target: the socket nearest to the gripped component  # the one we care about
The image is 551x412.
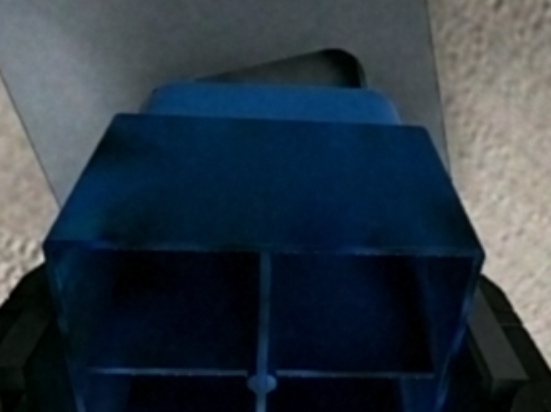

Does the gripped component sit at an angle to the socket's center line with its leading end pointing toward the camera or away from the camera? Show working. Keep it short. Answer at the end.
If it were straight, the gripped component would be seen about 28° from end-on
It's seen about 36° from end-on
Its tail end leans 36 - 28 = 8° away from the camera, so its leading end points toward the camera
Final answer: Toward

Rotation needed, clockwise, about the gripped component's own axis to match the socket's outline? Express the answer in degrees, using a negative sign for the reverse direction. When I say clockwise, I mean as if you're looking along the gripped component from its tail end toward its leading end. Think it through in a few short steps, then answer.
Across its leading end, its midline runs from (154, 188) to (384, 195)
Matched to the socket, that would run from (160, 213) to (384, 169)
So it's rolled about 16° clockwise
Final answer: -16

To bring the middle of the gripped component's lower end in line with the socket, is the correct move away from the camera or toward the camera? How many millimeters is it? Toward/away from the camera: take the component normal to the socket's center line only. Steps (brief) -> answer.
Leading end at (270, 191), socket at (271, 174)
Gap along the axis ≈ 10.0 mm
Pushed straight in, it lands at (270, 174)
Its miss has a component of 0.4 px away from the camera
Scale that way ≈ 3.27 px/mm
Offset = 0.4 / 3.27 = 0.1 mm
Final answer: Toward, 0.1 mm
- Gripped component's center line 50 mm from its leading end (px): (262, 357)
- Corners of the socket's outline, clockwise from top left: (128, 94), (358, 41), (397, 243), (197, 286)
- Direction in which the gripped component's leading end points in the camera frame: [-0.01, -0.48, 0.88]
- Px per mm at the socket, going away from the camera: 3.3
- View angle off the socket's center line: 27°
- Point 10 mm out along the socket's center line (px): (271, 191)
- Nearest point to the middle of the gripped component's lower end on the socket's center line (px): (271, 191)
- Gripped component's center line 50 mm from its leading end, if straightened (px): (267, 330)
